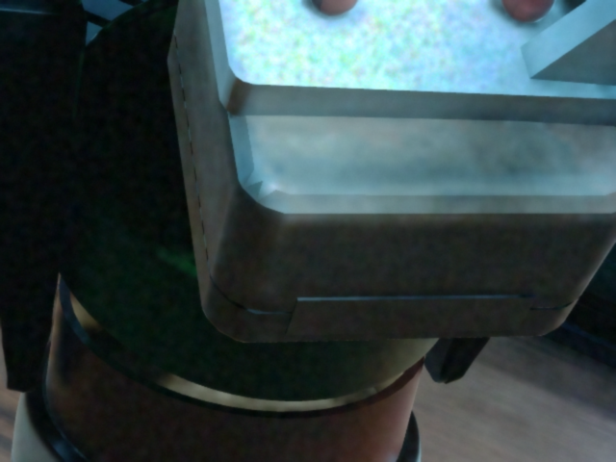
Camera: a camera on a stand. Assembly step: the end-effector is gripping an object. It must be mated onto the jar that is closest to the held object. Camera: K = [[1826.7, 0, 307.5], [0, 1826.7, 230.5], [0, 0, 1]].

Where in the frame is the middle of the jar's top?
[245, 306]
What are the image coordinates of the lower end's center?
[255, 225]
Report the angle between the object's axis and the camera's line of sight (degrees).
44°
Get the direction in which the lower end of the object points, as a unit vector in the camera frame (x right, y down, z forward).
[-0.25, 0.65, 0.72]
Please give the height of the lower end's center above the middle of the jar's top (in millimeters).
13.4 mm
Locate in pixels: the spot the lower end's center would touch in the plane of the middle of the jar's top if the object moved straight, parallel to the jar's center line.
[241, 297]
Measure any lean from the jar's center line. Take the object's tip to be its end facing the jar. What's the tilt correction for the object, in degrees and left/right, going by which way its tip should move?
6° right
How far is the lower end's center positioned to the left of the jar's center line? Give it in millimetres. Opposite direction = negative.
0.9
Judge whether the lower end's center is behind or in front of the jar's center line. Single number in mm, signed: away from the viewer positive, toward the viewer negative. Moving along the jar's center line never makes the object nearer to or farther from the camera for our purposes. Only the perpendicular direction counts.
2.3
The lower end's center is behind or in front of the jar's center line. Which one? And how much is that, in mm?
behind, 2.3 mm
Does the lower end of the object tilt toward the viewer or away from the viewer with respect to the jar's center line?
away
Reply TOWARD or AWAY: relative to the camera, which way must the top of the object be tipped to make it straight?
AWAY
